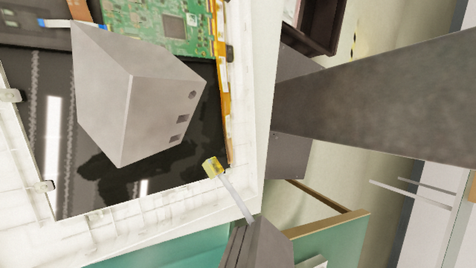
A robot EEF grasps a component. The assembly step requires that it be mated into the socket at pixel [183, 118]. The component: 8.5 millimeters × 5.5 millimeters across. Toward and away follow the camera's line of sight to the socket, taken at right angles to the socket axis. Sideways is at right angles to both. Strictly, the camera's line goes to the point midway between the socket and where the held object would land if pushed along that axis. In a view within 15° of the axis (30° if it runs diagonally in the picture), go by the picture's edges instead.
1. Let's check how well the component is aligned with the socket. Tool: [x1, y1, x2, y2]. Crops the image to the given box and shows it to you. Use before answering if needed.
[150, 100, 290, 240]
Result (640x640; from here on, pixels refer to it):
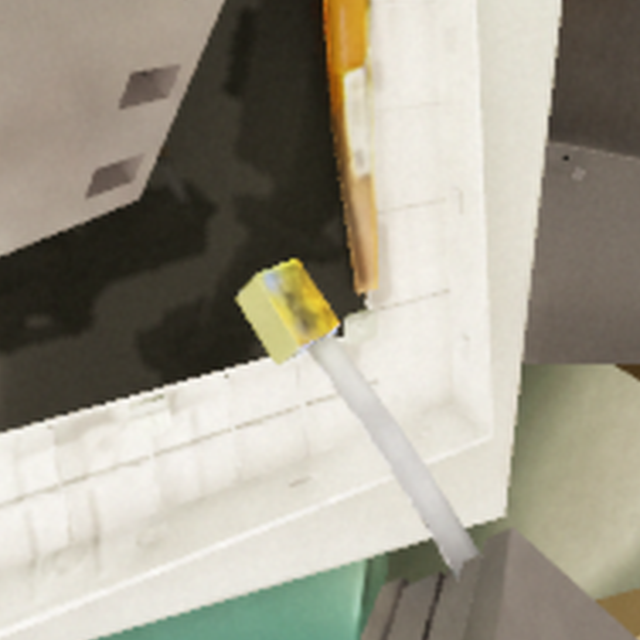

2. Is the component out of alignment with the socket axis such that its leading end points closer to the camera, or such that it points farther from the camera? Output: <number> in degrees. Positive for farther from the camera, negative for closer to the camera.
1

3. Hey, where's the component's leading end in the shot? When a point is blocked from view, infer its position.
(266, 275)

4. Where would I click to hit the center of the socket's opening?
(150, 86)

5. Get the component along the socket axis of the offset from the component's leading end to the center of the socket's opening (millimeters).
32.4 mm

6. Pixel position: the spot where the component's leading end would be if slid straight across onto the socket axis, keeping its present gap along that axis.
(307, 228)

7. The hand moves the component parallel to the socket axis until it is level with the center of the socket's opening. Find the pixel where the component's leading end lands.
(112, 130)
